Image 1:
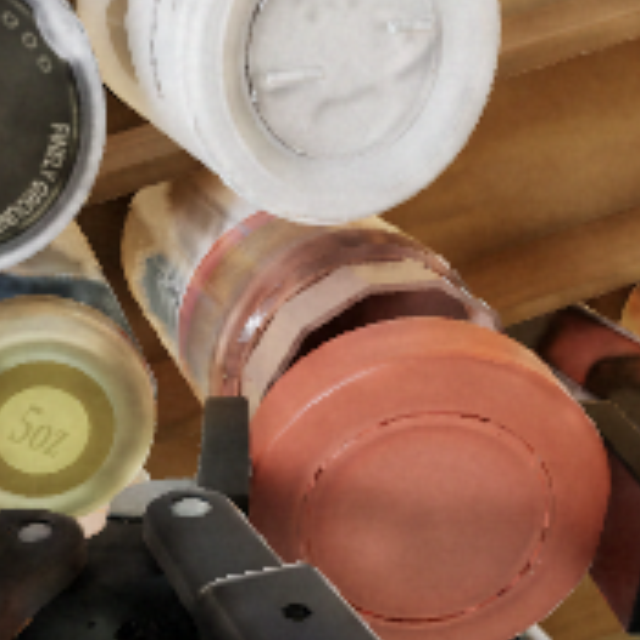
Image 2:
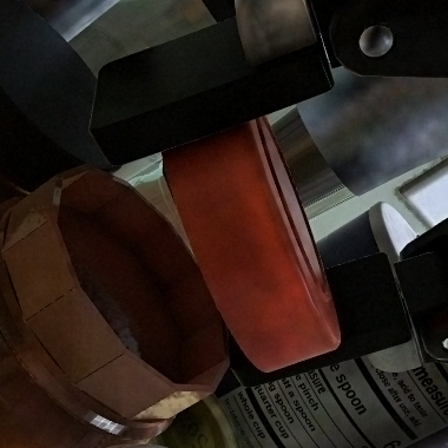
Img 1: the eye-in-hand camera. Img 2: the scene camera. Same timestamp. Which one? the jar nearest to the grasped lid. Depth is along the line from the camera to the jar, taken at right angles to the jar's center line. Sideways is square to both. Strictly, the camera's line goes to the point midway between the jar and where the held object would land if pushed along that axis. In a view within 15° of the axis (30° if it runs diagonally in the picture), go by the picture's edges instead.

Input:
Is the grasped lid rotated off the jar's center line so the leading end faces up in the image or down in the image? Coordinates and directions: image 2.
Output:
up

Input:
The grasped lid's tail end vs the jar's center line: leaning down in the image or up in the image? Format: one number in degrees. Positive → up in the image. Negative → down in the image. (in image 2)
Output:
-12

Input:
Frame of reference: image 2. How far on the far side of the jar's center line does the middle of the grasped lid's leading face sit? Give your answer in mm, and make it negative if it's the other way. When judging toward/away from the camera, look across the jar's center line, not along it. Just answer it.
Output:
5.2

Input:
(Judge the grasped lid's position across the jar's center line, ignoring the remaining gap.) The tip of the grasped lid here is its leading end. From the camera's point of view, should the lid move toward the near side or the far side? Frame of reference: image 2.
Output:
Toward the near side.

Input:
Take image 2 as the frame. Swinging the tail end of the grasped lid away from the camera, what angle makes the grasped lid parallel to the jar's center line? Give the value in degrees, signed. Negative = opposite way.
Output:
-9

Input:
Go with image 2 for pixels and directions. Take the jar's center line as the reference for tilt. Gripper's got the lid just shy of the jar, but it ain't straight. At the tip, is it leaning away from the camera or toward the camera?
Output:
Toward

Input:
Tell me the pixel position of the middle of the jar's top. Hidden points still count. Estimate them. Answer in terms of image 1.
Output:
(391, 414)

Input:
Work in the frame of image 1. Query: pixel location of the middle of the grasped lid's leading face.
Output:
(407, 476)

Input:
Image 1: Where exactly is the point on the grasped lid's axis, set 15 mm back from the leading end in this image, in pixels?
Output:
(425, 526)

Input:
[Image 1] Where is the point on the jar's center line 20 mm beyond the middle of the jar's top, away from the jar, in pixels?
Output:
(444, 469)

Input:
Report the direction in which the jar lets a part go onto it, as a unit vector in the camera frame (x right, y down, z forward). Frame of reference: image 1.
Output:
[-0.27, -0.46, 0.85]

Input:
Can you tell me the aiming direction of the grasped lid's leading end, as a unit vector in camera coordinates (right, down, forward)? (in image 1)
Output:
[0.00, -0.48, 0.88]

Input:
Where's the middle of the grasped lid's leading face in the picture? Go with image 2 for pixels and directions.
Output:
(219, 233)

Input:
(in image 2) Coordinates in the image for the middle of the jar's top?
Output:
(150, 276)

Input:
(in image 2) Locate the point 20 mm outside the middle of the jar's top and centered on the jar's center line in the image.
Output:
(235, 220)

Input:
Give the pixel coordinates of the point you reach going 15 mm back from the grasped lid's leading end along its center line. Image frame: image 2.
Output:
(293, 205)

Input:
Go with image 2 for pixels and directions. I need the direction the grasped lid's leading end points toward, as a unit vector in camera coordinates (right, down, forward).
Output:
[-0.93, 0.34, 0.11]

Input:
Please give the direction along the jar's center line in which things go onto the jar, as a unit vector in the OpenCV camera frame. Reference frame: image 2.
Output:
[-0.82, 0.50, 0.28]

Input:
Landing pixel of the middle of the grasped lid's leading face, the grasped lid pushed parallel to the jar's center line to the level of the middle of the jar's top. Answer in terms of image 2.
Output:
(160, 271)

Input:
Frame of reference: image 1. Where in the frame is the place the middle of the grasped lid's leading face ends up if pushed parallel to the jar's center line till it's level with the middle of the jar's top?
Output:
(372, 437)

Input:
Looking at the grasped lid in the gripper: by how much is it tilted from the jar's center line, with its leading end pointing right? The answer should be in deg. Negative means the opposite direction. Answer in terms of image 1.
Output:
11
